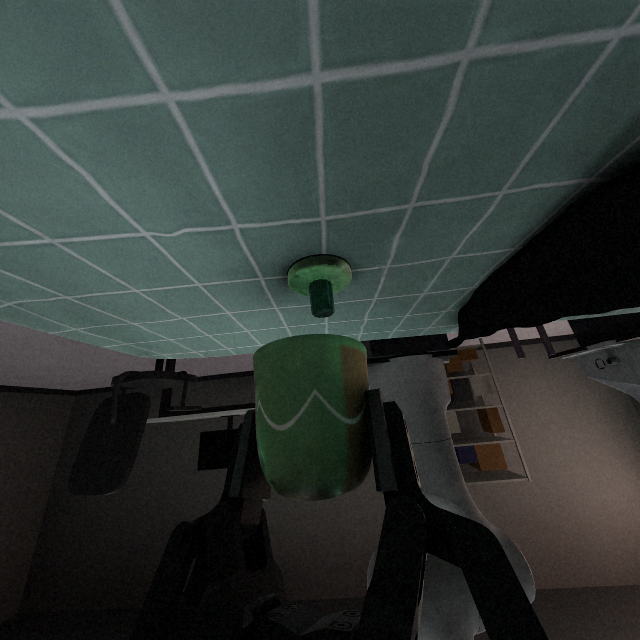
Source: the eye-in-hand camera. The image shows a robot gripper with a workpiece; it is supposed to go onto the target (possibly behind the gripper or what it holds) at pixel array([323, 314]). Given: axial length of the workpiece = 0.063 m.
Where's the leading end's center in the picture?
(310, 355)
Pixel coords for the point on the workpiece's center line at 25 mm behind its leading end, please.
(313, 403)
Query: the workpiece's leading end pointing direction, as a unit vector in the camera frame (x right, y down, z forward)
[-0.09, -0.89, 0.45]
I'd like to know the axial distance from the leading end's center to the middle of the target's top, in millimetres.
22
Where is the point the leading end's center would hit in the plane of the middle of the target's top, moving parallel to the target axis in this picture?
(307, 317)
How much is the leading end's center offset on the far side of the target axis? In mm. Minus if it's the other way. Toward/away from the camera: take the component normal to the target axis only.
3
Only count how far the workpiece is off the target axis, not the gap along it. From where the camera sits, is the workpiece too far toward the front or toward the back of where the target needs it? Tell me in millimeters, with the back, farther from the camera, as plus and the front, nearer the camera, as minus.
+3 mm
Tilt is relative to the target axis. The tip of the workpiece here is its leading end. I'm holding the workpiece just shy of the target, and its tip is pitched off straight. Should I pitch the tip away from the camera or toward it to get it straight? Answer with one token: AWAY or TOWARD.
TOWARD
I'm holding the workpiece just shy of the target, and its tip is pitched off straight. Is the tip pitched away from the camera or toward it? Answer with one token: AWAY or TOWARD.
AWAY
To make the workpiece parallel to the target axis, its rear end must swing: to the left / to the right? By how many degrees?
0 degrees
